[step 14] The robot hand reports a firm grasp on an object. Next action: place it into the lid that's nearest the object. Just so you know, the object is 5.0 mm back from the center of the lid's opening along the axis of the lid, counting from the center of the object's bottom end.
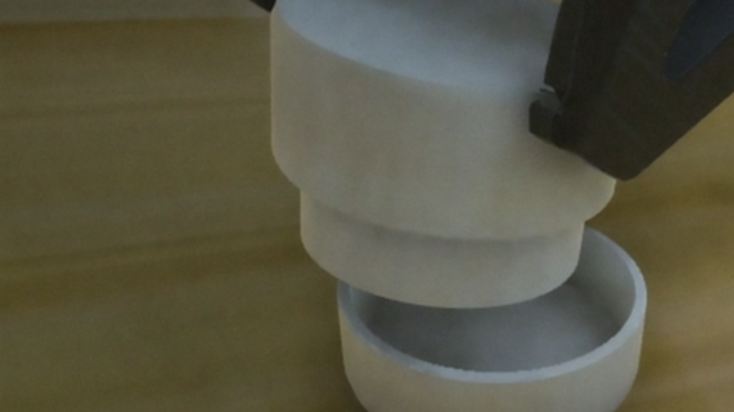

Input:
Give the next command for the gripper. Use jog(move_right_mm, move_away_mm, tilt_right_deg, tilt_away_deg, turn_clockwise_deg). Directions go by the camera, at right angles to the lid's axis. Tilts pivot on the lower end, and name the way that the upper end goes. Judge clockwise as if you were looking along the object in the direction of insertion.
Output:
jog(5.6, -1.6, -5, -5, 0)
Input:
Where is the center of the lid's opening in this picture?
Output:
(498, 282)
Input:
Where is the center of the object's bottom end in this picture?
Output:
(446, 237)
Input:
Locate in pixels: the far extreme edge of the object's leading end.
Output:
(447, 179)
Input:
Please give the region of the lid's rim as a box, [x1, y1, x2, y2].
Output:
[352, 210, 636, 372]
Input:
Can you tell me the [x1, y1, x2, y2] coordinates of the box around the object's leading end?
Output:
[300, 178, 578, 308]
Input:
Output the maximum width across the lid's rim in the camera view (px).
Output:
285 px
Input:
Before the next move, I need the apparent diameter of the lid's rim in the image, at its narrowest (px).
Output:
162 px
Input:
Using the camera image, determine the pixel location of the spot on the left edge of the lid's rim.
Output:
(349, 281)
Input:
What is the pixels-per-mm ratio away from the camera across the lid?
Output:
5.2
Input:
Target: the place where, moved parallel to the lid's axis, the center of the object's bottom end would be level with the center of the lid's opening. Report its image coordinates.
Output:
(446, 274)
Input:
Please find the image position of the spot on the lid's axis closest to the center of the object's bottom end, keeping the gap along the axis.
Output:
(498, 245)
